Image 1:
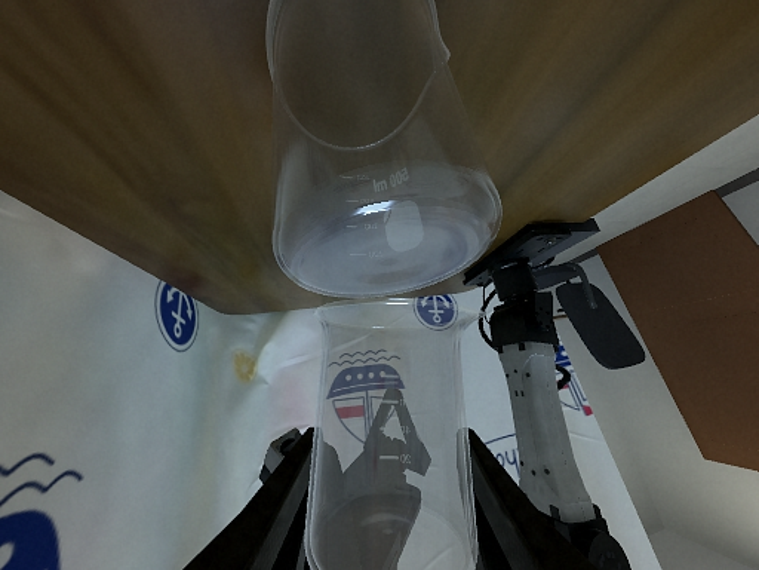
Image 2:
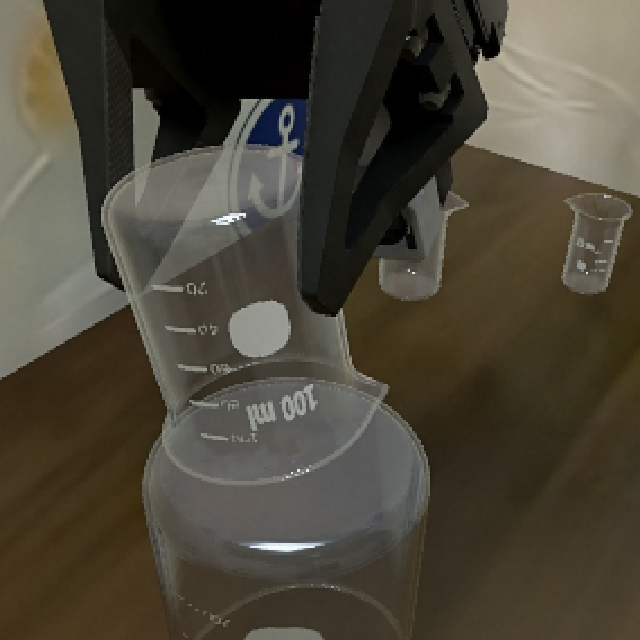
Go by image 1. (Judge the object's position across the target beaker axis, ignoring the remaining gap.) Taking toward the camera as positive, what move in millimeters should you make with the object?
4.2 mm

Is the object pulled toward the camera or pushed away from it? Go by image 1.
pushed

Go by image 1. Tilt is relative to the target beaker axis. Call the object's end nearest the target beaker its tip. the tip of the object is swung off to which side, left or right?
right

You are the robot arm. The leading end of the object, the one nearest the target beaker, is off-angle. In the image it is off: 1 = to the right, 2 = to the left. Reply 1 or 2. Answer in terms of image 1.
1

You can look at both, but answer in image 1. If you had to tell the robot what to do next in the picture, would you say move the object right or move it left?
I'd say move it right.

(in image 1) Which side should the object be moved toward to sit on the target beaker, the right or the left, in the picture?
right
